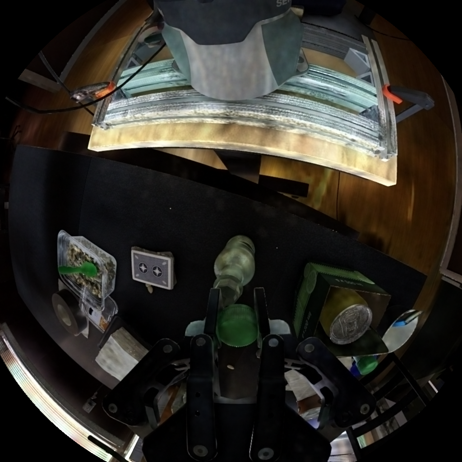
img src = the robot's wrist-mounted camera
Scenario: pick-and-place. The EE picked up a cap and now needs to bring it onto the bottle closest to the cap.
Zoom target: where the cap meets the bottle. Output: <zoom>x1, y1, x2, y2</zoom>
<zoom>180, 260, 280, 360</zoom>
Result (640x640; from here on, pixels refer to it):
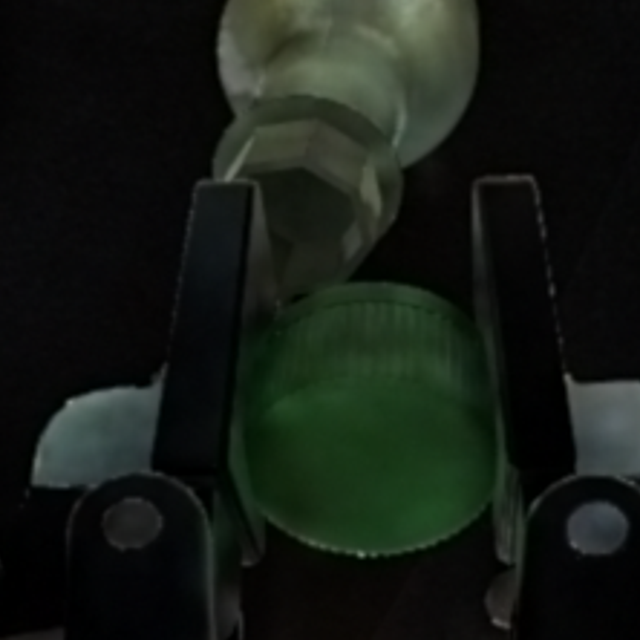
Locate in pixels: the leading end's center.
[373, 378]
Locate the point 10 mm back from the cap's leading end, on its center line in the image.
[370, 437]
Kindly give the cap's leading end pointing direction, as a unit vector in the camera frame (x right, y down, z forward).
[0.06, -0.18, 0.98]
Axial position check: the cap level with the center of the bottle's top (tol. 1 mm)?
no
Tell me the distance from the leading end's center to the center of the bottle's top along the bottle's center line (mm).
25
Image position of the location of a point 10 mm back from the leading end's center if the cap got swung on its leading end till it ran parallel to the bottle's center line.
[364, 434]
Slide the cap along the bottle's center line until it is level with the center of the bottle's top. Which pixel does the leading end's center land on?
[391, 265]
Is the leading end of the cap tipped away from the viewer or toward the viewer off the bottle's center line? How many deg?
1° toward
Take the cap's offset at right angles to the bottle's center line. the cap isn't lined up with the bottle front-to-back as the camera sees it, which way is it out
back, away from the camera
